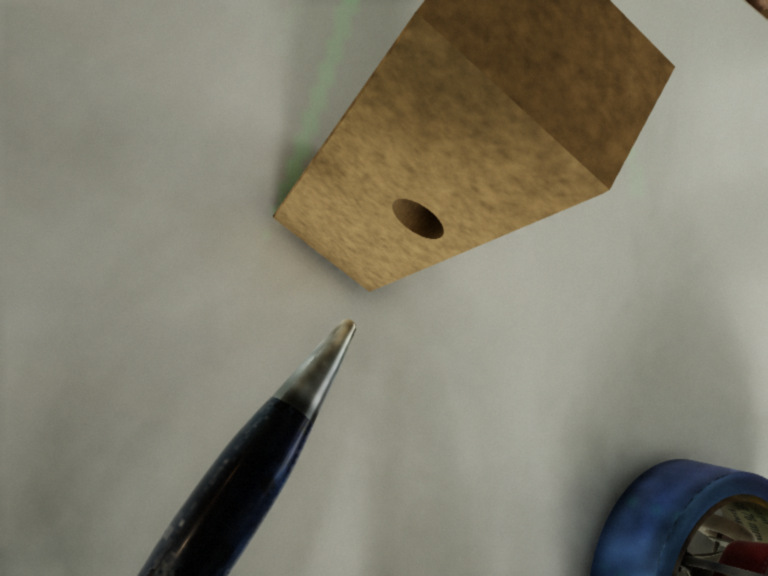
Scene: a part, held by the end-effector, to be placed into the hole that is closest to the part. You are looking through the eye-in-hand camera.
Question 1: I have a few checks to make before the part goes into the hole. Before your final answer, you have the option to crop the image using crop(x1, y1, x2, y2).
crop(190, 140, 600, 550)
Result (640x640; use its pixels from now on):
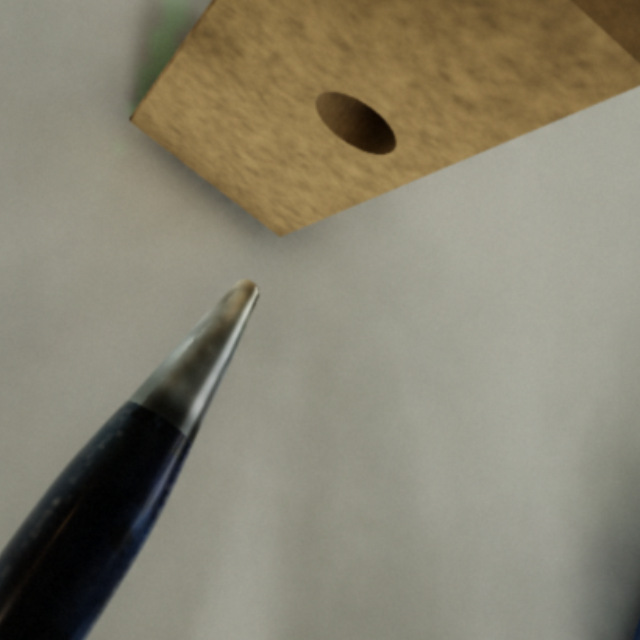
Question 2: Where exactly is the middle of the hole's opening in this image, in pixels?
(355, 124)
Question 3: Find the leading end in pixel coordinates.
(250, 285)
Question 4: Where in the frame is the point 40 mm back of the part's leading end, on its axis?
(32, 611)
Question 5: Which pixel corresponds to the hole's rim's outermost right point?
(393, 150)
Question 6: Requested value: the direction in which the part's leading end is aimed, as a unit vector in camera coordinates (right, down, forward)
[0.49, -0.75, 0.44]
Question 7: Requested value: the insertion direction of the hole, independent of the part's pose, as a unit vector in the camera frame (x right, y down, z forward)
[0.52, -0.79, 0.33]
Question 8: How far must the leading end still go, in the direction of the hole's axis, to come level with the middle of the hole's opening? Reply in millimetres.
25.8 mm
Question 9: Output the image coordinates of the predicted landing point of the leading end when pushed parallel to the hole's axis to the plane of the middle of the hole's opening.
(362, 117)
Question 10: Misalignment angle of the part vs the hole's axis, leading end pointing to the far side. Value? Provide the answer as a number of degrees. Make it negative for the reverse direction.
6.7
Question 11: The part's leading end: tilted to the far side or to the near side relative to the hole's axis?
far side
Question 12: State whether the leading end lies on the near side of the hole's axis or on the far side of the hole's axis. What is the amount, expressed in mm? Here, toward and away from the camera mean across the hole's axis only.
near side, 2.5 mm
